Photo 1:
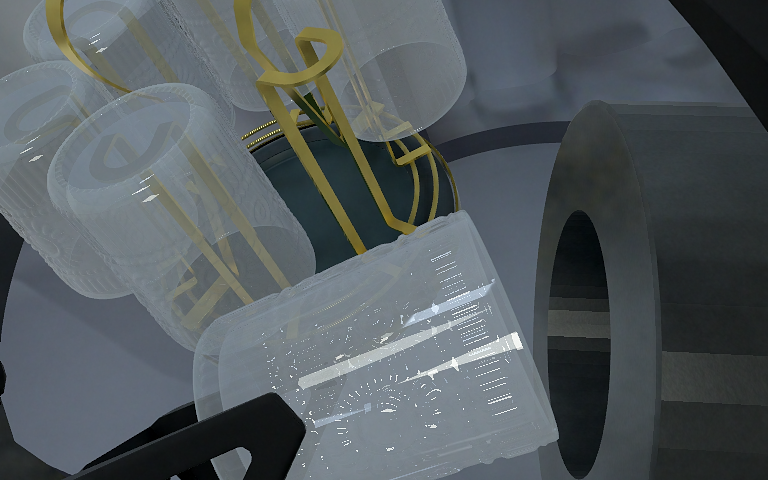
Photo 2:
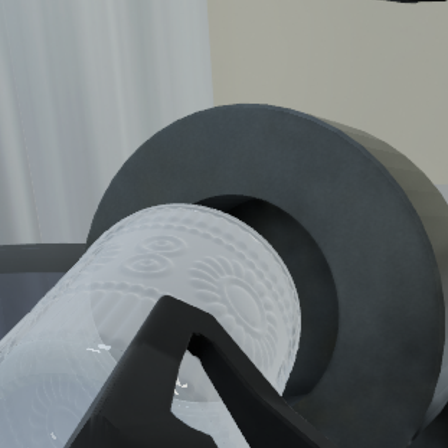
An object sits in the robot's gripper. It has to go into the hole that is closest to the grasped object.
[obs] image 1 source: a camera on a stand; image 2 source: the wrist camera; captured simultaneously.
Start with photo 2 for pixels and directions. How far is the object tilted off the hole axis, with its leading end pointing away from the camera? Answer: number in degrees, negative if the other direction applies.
13
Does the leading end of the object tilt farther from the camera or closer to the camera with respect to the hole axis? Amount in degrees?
Farther, 13°
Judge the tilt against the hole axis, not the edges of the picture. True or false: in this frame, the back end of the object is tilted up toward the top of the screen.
False
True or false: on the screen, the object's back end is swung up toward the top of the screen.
False
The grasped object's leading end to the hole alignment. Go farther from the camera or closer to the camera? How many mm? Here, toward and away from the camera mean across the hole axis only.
Closer, 6 mm
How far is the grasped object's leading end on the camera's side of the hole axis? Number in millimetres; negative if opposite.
-6
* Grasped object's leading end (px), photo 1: x=509, y=320
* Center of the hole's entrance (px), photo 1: x=572, y=340
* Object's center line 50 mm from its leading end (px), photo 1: x=367, y=374
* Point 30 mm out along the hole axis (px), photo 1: x=477, y=336
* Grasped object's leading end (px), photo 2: x=187, y=309
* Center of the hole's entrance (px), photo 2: x=230, y=306
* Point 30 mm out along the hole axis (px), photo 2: x=186, y=316
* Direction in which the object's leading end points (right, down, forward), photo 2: [0.29, -0.30, 0.91]
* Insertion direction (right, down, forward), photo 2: [0.58, -0.02, 0.81]
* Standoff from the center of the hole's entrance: 20 mm
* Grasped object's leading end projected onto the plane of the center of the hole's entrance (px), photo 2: x=215, y=303
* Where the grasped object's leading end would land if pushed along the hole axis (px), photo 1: x=570, y=322
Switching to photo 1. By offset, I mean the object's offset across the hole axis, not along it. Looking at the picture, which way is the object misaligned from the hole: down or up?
Up
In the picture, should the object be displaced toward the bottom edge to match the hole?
Yes
